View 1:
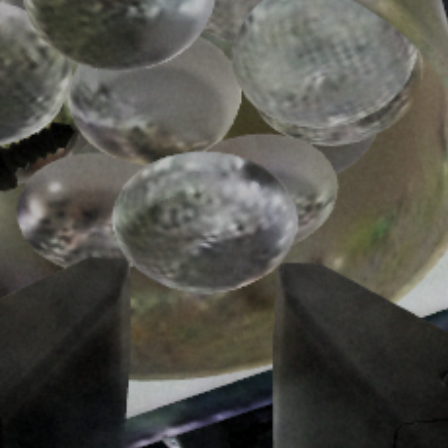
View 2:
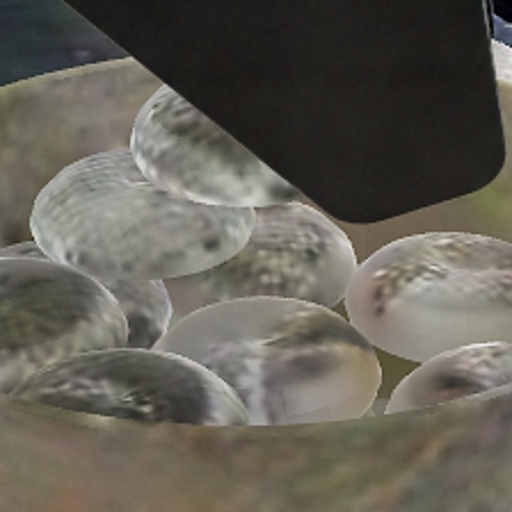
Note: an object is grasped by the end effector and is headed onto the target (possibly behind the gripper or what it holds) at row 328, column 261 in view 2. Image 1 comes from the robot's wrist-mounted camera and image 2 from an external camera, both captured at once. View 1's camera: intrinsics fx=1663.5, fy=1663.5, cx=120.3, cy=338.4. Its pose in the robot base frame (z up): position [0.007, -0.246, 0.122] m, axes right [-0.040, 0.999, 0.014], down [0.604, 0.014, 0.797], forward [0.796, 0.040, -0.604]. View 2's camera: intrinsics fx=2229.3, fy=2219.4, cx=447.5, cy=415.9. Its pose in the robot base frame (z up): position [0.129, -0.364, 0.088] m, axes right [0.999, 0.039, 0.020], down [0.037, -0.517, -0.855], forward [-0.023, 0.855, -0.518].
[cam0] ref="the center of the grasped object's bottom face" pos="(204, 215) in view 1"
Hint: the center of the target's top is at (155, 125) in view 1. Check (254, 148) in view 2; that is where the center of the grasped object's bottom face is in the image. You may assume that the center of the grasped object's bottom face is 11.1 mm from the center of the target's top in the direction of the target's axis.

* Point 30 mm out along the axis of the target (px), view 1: (166, 399)
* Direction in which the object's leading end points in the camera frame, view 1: [0.06, -0.78, 0.63]
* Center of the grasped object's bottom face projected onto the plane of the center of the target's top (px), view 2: (259, 300)
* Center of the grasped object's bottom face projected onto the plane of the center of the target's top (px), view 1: (199, 121)
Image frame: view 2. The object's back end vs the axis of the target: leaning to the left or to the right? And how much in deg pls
2° left
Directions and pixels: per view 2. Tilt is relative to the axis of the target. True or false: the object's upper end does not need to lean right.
false
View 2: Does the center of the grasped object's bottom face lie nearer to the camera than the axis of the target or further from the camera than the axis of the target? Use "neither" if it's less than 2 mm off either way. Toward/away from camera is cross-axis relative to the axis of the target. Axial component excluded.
Further
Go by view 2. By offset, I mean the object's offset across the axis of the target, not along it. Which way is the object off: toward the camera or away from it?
Away from the camera, 3.9 mm.
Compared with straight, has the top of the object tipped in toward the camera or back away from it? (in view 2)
It has tipped 4 degrees in toward the camera.
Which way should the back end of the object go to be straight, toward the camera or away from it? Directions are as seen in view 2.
Away from the camera, by 4°.
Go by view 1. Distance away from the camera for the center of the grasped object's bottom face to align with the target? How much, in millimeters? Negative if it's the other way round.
0.2
